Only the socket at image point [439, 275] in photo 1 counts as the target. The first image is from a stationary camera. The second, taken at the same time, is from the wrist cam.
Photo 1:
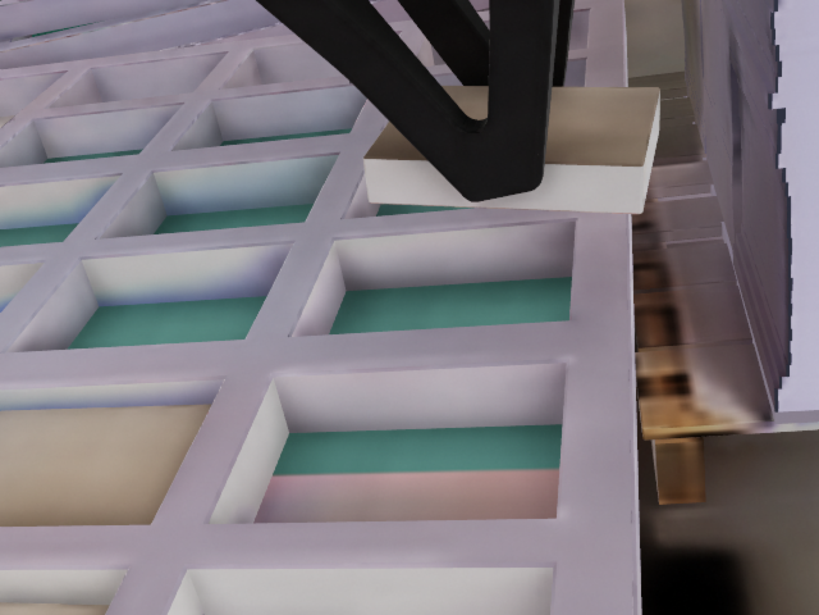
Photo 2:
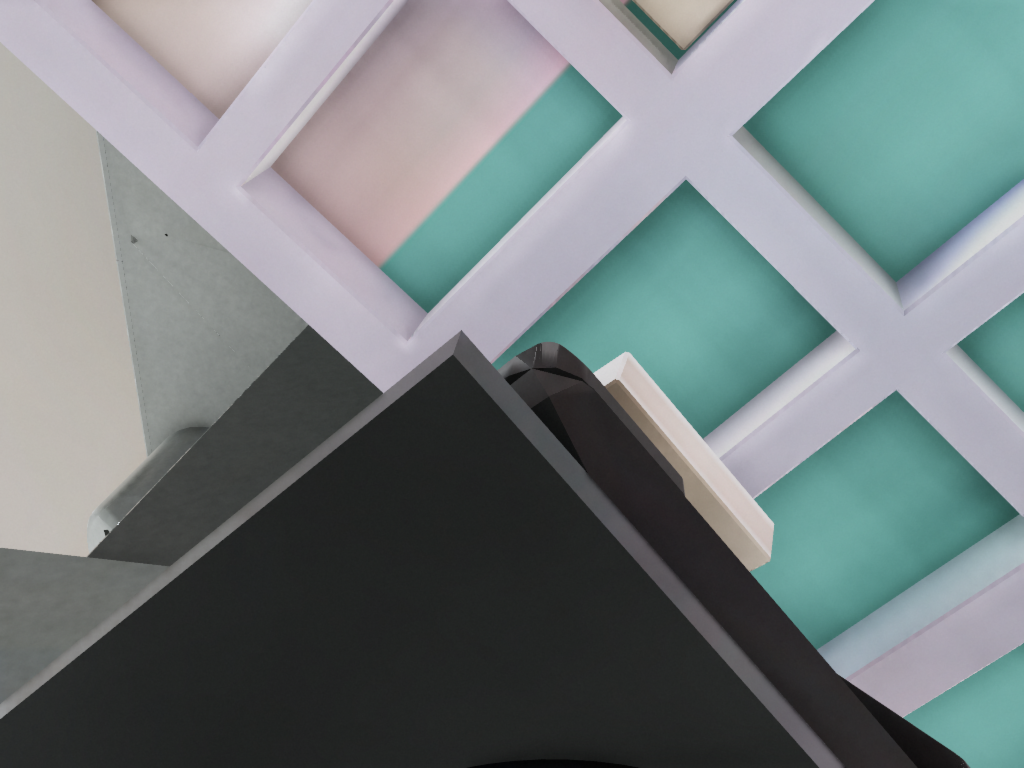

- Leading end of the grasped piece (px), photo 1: [518, 166]
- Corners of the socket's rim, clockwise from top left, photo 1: [333, 238], [577, 220], [570, 321], [288, 336]
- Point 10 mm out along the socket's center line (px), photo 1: [432, 234]
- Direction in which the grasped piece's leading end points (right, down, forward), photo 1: [0.10, 0.84, 0.53]
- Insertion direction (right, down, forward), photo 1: [0.17, 0.84, 0.51]
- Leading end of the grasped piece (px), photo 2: [577, 514]
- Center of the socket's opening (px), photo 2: [650, 372]
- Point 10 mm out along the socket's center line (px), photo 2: [644, 396]
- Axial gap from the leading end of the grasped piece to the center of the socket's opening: 21 mm
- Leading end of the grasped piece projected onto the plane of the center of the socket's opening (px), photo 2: [594, 454]
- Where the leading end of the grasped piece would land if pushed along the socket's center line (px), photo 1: [530, 258]
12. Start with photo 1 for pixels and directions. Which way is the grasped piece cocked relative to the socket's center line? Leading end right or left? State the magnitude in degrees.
Left, 4°
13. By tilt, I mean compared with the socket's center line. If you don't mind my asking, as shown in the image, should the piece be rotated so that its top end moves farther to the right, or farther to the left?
Its top end should move 4° farther to the left.
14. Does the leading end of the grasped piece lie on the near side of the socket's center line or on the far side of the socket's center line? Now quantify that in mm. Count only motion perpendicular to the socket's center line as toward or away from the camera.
Far side, 1 mm
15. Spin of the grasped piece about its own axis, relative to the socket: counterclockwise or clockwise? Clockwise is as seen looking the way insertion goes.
Clockwise
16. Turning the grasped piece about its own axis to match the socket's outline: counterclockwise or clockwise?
Counterclockwise
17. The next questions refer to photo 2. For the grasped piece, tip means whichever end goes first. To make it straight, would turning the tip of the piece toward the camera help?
No
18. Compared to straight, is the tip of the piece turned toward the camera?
Yes
